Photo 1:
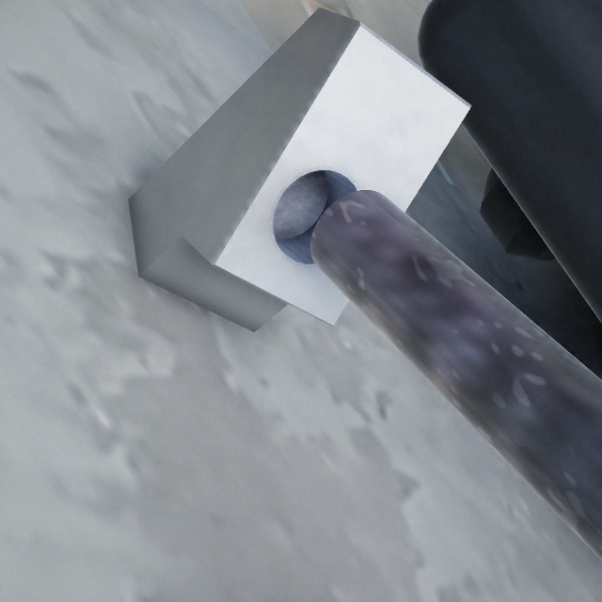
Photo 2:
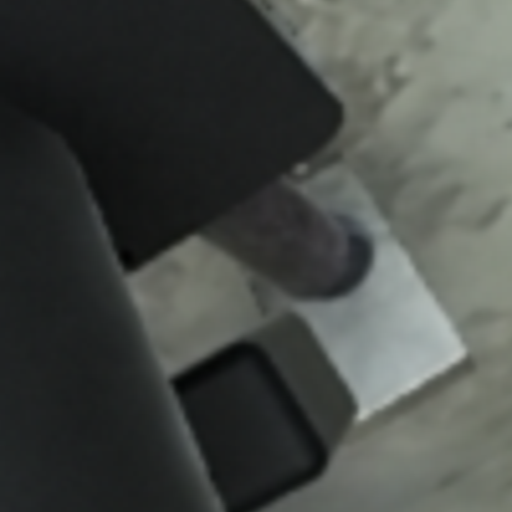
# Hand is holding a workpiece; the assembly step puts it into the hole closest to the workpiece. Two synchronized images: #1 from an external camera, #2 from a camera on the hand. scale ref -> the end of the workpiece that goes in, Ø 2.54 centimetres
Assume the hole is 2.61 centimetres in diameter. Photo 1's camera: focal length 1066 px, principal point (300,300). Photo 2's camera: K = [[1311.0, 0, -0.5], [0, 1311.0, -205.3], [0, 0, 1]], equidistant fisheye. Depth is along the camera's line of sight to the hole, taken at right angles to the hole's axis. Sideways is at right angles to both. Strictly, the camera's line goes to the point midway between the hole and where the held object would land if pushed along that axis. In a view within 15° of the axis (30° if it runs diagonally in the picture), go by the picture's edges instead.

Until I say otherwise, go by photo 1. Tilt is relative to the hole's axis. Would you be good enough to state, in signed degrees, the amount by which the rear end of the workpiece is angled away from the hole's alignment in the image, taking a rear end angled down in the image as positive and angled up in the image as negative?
+5.7°
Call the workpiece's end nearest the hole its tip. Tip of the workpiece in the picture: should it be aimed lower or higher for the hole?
lower
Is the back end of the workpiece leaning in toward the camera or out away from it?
away
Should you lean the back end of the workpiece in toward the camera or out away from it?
toward
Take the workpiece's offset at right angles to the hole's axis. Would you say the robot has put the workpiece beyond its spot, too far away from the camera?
Yes
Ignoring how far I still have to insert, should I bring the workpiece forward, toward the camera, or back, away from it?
I should bring it forward.
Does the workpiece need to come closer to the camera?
Yes.
